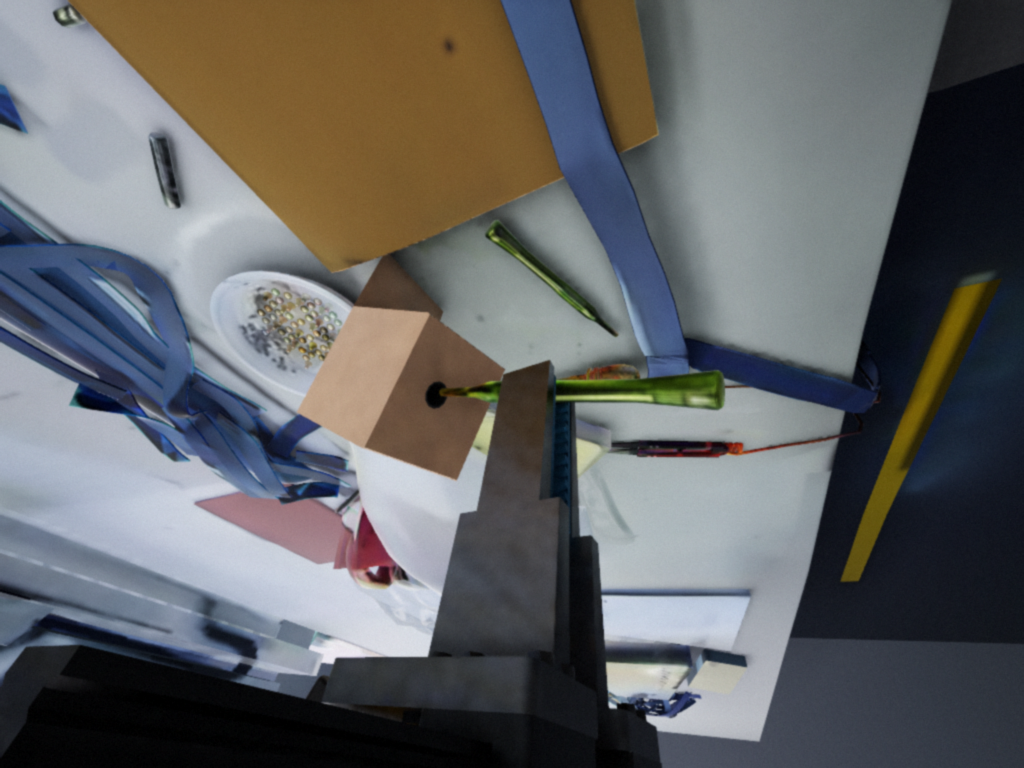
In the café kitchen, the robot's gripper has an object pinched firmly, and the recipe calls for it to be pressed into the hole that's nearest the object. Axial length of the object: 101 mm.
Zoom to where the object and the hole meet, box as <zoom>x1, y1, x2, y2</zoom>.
<zoom>420, 360, 520, 460</zoom>
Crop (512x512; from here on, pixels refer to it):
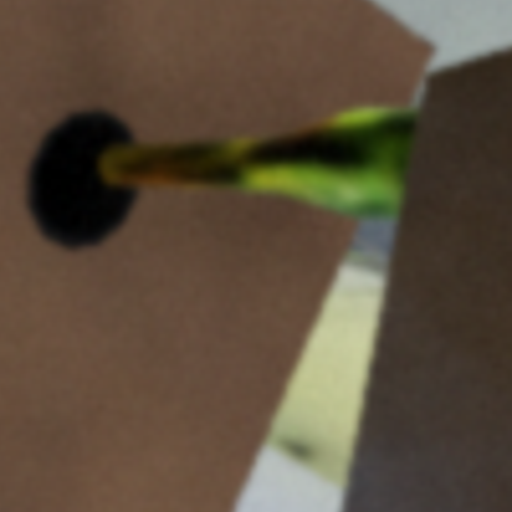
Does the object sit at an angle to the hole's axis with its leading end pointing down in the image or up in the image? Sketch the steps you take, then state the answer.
Leading end at (113, 165)
20 mm back along its center line: (310, 163)
If it were straight, that would be at (285, 215)
The difference has a component of 56.9 px up in the image
At about 13.87 px/mm, that's 56.9 / 13.87 = 4.1 mm
Its rear end leans asin(4.1 / 20) = 12° that way, so its leading end points down in the image
Final answer: down
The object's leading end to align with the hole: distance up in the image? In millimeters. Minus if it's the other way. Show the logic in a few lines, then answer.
Leading end at (113, 165), hole at (85, 179)
Gap along the axis ≈ 2.7 mm
Pushed straight in, it lands at (92, 159)
Its miss has a component of 21.2 px up in the image
Scale that way ≈ 12.71 px/mm
Offset = 21.2 / 12.71 = 1.7 mm
Final answer: -1.7
